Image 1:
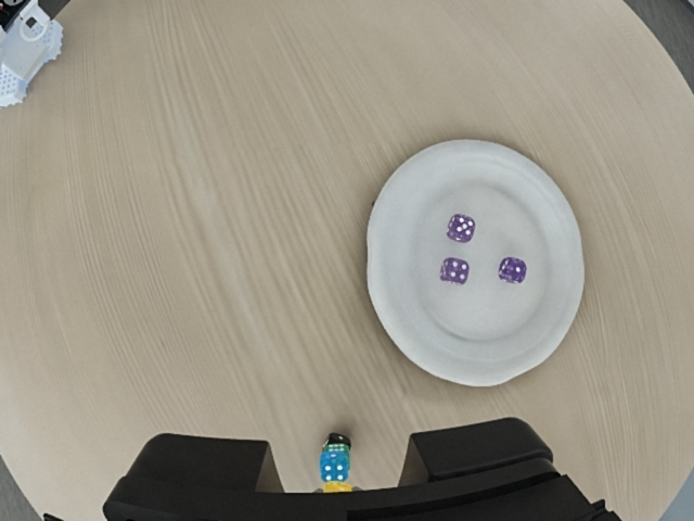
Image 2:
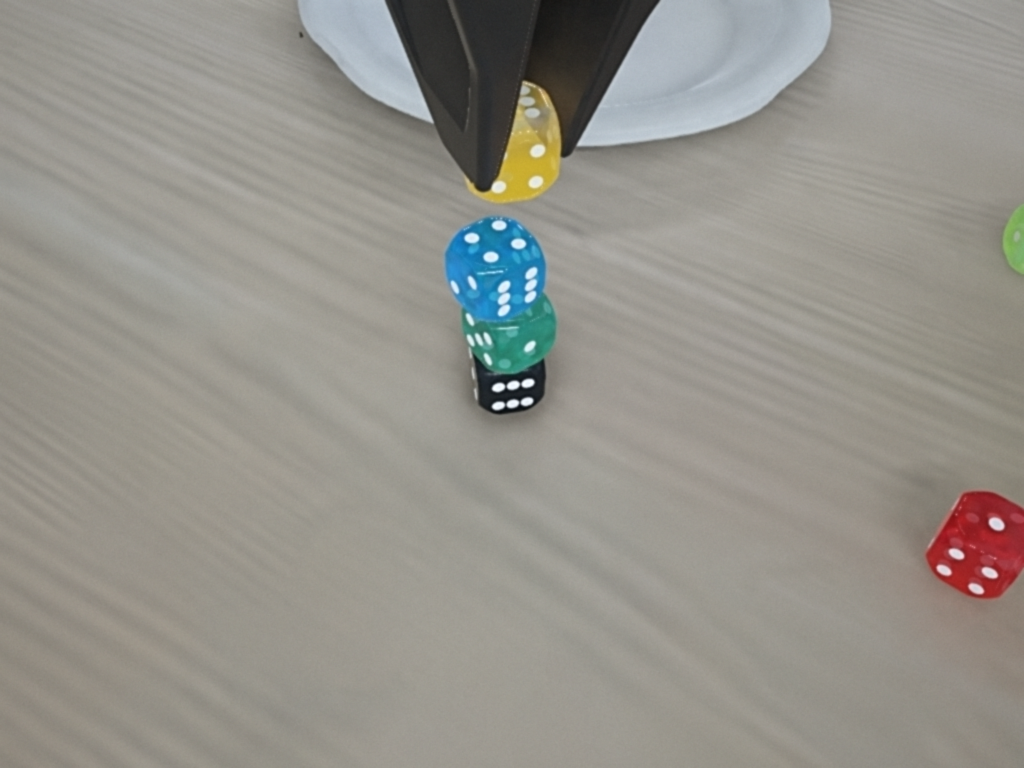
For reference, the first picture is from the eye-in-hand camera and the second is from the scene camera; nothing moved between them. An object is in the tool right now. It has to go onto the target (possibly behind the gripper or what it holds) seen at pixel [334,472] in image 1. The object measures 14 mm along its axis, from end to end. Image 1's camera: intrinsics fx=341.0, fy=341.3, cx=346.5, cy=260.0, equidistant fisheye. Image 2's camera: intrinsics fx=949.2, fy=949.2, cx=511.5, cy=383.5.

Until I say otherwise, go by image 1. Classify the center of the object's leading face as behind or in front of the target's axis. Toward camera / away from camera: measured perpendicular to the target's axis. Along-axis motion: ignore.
behind
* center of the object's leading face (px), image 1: (336,492)
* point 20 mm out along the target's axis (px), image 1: (335,492)
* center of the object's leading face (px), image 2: (506,177)
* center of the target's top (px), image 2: (495,240)
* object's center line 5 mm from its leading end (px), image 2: (507,152)
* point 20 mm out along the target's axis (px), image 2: (495,147)
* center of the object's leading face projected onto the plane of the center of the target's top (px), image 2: (505,248)
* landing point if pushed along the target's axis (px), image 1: (335,477)
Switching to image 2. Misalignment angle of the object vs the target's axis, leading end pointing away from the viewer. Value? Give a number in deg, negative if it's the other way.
0
